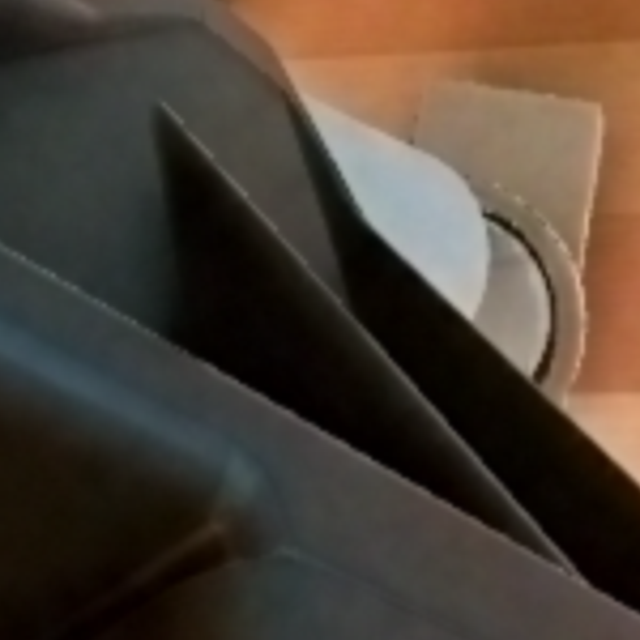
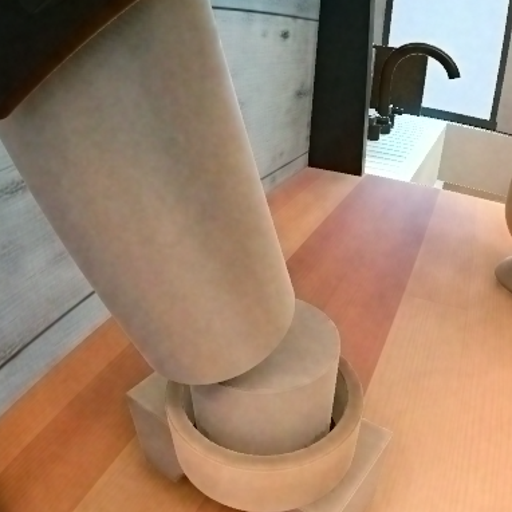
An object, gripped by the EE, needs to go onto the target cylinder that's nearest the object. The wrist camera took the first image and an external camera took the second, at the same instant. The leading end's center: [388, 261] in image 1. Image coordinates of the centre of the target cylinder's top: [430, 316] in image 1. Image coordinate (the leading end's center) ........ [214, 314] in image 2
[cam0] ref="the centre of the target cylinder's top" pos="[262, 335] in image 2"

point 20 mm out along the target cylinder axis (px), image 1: [407, 320]
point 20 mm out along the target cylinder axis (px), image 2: [263, 235]
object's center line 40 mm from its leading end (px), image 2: [117, 104]
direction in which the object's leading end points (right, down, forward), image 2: [0.15, 0.67, 0.73]
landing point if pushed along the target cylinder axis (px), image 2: [216, 338]
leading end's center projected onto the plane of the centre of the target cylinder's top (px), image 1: [395, 262]

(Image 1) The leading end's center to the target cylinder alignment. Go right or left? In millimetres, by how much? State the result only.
right, 5 mm

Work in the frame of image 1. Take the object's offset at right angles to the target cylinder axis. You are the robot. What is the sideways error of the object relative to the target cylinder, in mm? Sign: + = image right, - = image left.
-5 mm

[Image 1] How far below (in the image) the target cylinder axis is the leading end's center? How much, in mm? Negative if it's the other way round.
-7

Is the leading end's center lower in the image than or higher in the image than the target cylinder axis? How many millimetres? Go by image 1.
higher, 7 mm

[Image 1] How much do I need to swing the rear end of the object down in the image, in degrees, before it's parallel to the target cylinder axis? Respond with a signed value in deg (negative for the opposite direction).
7

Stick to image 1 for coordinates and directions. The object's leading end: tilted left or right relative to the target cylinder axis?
right

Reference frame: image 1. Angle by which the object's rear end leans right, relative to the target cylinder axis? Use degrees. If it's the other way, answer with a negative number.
-19

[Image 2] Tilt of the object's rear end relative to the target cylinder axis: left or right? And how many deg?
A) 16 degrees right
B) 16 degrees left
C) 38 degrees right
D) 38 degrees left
B

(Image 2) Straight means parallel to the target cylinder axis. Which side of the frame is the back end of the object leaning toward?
Left
